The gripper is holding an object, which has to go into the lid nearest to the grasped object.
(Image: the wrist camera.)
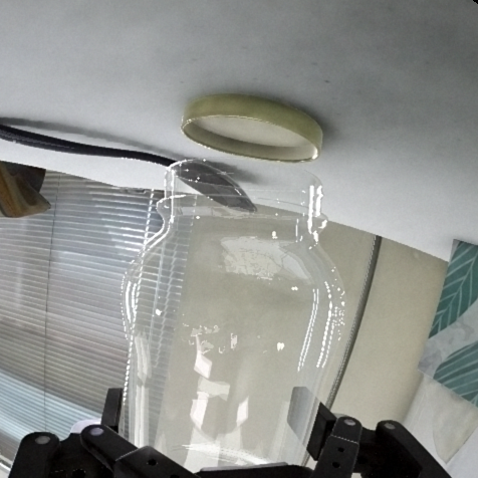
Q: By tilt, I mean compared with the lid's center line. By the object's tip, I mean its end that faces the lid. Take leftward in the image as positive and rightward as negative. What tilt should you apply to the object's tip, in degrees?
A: -6°
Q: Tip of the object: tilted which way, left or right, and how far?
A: 6° to the left
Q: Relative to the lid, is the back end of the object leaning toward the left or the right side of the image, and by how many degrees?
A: Toward the right side, 6 degrees
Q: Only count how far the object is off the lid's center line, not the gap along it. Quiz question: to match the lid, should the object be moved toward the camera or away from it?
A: Away from it
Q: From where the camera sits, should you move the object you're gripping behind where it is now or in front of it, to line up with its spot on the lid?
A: Behind
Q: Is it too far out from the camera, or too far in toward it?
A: Too far in toward the camera, 30.4 mm.
